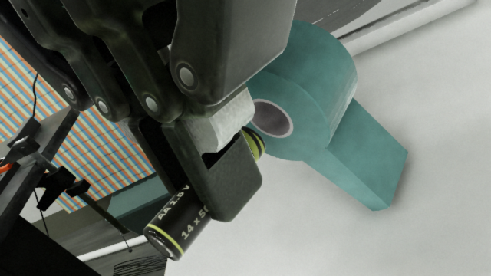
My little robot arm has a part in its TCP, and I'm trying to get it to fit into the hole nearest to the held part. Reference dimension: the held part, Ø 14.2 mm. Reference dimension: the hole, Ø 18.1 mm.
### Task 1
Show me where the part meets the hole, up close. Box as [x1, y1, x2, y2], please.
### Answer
[120, 66, 330, 276]
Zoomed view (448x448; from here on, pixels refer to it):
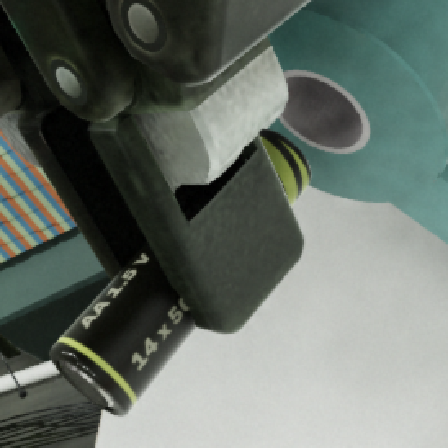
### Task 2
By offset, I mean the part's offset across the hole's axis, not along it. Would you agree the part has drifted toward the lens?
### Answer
Yes
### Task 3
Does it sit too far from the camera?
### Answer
No.
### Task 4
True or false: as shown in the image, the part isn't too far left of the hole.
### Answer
False
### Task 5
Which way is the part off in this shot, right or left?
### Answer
It's off to the left.
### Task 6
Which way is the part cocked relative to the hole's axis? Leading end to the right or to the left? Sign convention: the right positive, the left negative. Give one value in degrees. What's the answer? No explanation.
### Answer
+5
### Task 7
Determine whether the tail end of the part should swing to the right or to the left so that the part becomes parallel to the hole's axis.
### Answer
Right
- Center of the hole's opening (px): (317, 113)
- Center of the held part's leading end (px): (282, 153)
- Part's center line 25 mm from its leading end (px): (196, 255)
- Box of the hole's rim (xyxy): [275, 76, 362, 148]
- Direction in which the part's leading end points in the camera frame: [0.55, -0.64, 0.53]
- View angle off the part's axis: 57 degrees
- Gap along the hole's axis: 12.3 mm
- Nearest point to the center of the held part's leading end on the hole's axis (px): (286, 160)
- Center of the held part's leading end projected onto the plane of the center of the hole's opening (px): (314, 105)
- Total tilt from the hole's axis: 5 degrees
